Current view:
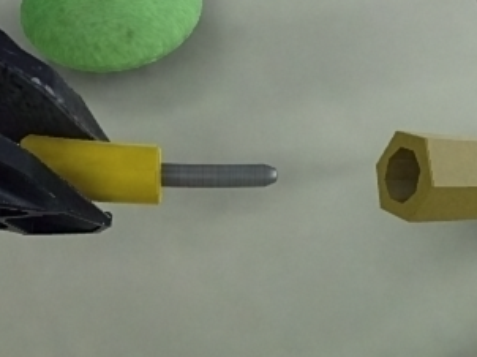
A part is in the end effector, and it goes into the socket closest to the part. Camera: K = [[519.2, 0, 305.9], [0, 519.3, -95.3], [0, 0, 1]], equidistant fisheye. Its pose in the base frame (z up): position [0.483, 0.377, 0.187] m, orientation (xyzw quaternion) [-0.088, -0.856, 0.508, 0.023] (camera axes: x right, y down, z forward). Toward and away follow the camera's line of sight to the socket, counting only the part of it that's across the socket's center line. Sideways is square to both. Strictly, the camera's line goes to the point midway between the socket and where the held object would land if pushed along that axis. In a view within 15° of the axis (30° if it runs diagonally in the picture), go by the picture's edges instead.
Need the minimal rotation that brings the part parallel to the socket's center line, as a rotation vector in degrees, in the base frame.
[0, -15, 0]
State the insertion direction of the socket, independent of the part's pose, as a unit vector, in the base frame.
[-0.88, 0.00, -0.47]
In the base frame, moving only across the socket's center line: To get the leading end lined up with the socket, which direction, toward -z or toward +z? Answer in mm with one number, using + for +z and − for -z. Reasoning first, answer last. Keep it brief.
Move toward the bottom of the picture ≈ -2.6 mm, along [0.28, 0.81, -0.52]
Move away from the viewer ≈ -3.7 mm, along [0.38, -0.58, -0.72]
z: -2.6 × -0.52 + -3.7 × -0.72 = 4.0 mm
Answer: 4.0
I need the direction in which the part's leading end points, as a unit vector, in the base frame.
[-0.98, 0.00, -0.22]
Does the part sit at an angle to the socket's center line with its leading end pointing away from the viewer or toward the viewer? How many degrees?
13° toward
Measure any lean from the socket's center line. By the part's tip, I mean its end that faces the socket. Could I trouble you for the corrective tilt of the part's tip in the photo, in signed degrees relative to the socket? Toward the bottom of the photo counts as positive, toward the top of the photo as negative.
+9°
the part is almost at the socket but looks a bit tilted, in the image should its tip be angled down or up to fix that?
its tip should be angled down.
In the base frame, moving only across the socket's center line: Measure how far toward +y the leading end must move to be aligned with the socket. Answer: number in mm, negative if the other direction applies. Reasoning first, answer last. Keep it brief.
Move toward the bottom of the picture ≈ -2.6 mm, along [0.28, 0.81, -0.52]
Move away from the viewer ≈ -3.7 mm, along [0.38, -0.58, -0.72]
y: -2.6 × 0.81 + -3.7 × -0.58 = 0.0 mm
Answer: 0.0
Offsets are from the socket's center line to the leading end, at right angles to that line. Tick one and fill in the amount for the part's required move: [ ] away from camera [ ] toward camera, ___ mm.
Toward camera, 3.7 mm
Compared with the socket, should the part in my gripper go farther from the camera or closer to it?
It should go closer to the camera.
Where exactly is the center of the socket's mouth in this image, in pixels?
(401, 175)
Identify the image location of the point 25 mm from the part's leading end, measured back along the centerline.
(173, 175)
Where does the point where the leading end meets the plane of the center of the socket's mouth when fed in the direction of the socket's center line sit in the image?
(393, 183)
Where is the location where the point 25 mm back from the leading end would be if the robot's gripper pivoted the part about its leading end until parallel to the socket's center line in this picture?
(176, 160)
